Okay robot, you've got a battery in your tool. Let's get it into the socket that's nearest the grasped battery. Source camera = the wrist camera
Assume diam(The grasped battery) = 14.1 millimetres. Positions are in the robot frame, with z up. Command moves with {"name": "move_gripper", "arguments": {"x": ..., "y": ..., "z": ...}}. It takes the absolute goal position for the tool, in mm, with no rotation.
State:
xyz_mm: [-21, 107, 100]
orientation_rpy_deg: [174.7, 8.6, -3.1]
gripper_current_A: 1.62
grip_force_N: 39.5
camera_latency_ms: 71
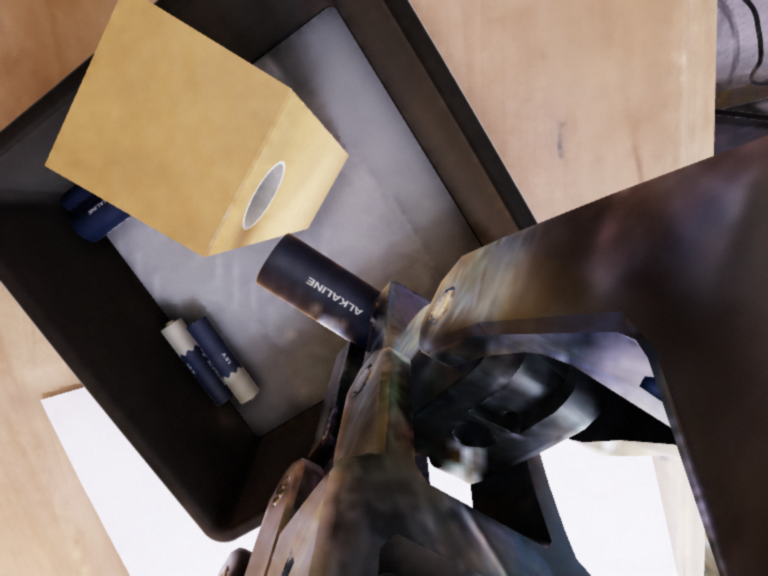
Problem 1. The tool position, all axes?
[-21, 107, 100]
